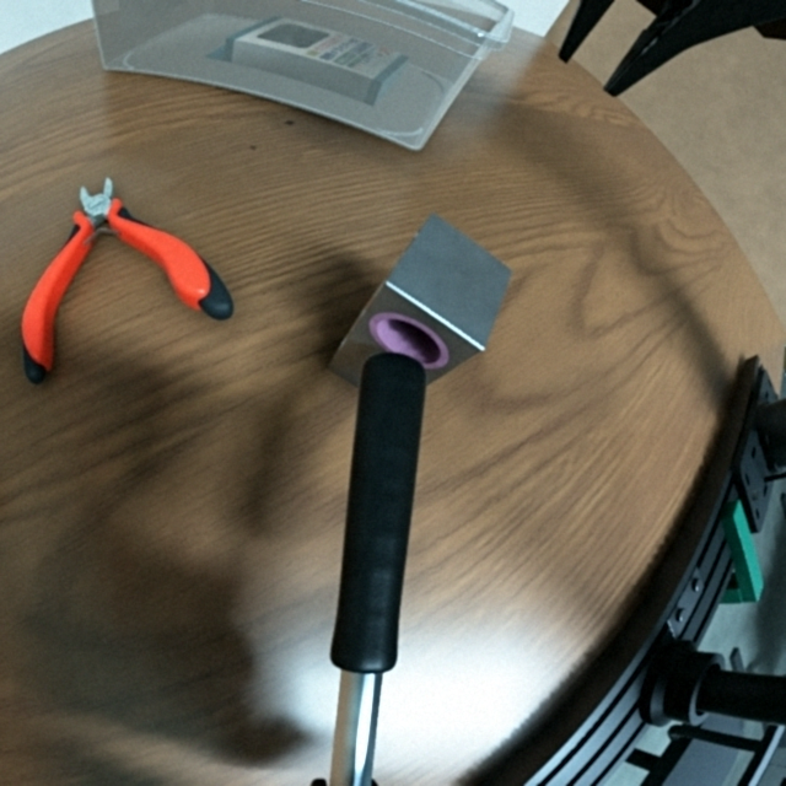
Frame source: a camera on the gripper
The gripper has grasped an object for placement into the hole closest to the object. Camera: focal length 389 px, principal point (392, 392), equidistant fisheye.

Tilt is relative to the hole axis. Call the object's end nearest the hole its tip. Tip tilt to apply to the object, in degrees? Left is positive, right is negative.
-18°
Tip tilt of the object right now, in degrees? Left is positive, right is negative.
+18°
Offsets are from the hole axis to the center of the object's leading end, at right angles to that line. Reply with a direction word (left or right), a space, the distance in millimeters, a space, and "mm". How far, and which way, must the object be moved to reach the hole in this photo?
right 0.6 mm
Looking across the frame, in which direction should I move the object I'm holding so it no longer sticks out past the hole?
To the right.
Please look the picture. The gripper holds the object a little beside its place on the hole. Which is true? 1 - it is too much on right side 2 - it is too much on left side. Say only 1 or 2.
2
